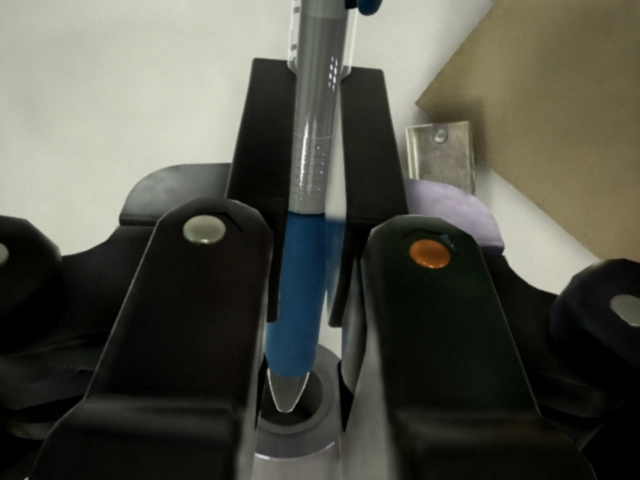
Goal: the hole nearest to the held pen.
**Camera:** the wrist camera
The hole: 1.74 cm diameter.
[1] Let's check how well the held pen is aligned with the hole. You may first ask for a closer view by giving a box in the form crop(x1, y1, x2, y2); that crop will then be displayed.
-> crop(150, 220, 400, 470)
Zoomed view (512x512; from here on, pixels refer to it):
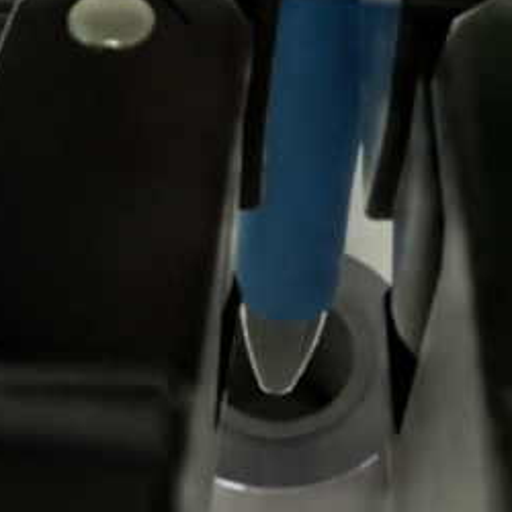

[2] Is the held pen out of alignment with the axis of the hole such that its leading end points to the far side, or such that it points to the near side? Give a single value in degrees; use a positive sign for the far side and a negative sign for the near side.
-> -8

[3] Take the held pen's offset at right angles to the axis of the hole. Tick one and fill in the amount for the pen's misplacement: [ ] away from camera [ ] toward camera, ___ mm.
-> Toward camera, 4.0 mm

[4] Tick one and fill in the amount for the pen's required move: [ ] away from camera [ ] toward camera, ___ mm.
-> Away from camera, 4.0 mm

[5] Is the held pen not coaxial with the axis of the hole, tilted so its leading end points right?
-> No

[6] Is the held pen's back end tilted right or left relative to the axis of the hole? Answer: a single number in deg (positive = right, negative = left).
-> 4

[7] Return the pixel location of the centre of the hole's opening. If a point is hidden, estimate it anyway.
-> (279, 352)

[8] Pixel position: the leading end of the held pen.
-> (276, 381)

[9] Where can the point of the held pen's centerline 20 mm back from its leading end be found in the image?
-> (290, 251)

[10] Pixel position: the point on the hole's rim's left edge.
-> (203, 353)

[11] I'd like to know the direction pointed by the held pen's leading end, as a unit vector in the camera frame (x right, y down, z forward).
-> [-0.11, 0.83, 0.55]

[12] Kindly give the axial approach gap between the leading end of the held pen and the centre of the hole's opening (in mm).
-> 0.4 mm

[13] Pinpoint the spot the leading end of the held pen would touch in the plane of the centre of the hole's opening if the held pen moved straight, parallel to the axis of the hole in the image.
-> (276, 383)

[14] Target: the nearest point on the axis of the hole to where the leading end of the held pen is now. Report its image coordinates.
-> (279, 350)

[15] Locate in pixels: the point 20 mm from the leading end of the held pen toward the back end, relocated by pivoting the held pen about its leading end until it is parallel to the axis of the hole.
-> (276, 272)
